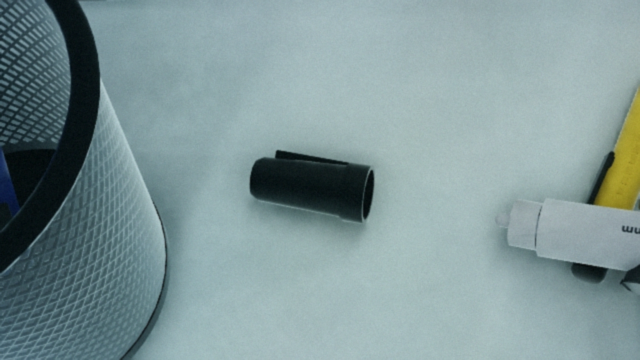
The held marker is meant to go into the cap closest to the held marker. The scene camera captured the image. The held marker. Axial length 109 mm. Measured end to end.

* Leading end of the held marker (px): [494, 218]
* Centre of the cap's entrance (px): [368, 194]
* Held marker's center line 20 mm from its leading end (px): [569, 230]
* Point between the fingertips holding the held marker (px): [630, 239]
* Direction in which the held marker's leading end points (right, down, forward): [-0.90, -0.13, 0.42]
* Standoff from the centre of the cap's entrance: 34.8 mm
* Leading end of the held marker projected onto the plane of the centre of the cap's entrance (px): [370, 200]

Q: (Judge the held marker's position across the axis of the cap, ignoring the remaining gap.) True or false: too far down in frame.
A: True

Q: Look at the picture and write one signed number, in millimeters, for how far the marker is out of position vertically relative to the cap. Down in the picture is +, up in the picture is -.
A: +1.4 mm

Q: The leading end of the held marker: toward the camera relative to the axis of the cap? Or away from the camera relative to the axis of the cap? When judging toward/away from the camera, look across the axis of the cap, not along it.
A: Away

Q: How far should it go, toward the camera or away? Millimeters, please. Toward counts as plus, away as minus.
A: +4.9 mm

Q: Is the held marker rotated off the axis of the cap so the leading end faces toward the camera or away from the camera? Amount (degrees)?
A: 12° away
